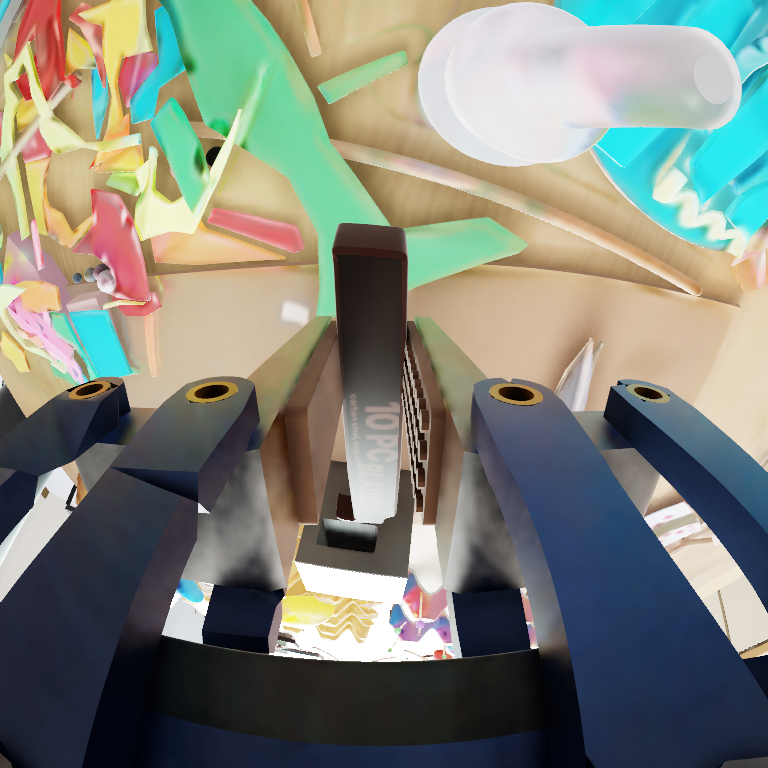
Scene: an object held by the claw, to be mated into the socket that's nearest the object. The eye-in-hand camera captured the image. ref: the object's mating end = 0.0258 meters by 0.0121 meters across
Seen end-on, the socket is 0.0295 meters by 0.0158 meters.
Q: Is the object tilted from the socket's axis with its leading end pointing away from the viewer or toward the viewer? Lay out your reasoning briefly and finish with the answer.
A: If it were straight, the object would be seen about 30° from end-on
It's seen about 23° from end-on
Its tail end leans 30 - 23 = 7° toward the viewer, so its leading end points away from the viewer
=> away
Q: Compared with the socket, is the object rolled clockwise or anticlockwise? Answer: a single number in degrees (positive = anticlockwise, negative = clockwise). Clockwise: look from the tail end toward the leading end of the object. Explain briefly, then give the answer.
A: Across its leading end, its midline runs from (350, 511) to (383, 512)
Matched to the socket, that would run from (350, 510) to (383, 514)
So it's rolled about 7° anticlockwise
=> 7
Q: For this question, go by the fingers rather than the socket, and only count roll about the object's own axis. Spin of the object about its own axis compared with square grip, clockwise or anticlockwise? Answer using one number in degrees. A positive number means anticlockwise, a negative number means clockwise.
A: -1
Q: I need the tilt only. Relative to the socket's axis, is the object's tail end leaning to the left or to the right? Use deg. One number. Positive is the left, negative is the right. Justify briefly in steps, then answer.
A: Leading end at (367, 512)
50 mm back along its center line: (364, 456)
If it were straight, that would be at (367, 442)
The difference has a component of 3.7 px to the left
At about 2.86 px/mm, that's 3.7 / 2.86 = 1.3 mm
Its tail end leans asin(1.3 / 50) = 1° that way, so its leading end points to the right
=> 1
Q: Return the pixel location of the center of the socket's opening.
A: (347, 535)
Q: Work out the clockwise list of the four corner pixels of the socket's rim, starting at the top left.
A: (322, 517), (378, 525), (374, 553), (315, 544)
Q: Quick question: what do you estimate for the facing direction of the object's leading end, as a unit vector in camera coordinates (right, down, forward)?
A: [-0.02, 0.66, 0.75]
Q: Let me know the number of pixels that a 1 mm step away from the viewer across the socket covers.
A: 1.7
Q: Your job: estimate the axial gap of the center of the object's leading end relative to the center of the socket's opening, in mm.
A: 23.9 mm
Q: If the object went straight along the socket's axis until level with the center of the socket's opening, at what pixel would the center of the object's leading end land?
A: (366, 535)
